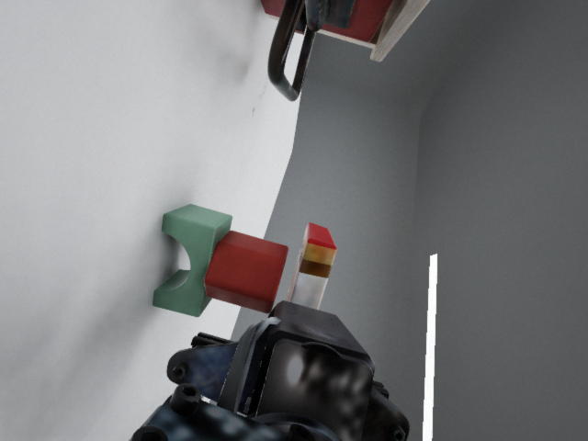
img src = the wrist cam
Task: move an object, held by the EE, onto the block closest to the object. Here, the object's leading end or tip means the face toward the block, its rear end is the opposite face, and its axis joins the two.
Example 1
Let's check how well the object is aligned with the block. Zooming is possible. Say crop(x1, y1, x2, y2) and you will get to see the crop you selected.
crop(220, 180, 410, 370)
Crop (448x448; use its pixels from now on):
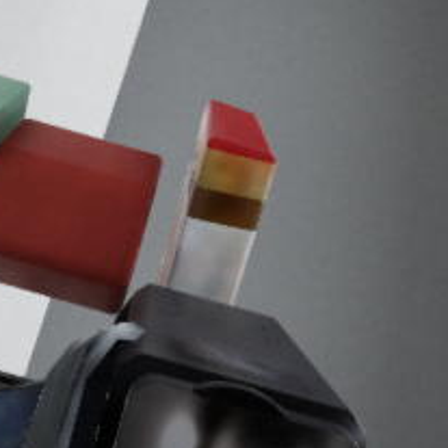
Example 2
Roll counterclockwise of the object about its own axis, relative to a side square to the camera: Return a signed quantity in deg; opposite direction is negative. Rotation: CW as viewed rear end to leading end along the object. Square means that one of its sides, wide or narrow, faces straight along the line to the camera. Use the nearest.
26.0
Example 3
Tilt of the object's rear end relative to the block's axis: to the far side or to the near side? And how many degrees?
Near side, 0.8 degrees
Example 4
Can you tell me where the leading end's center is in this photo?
(171, 241)
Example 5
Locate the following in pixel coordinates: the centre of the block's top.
(142, 233)
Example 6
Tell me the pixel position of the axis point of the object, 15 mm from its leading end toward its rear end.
(223, 256)
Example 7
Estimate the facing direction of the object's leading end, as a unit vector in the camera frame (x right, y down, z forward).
[-0.96, -0.26, 0.01]
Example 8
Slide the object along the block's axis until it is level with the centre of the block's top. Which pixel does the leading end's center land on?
(142, 233)
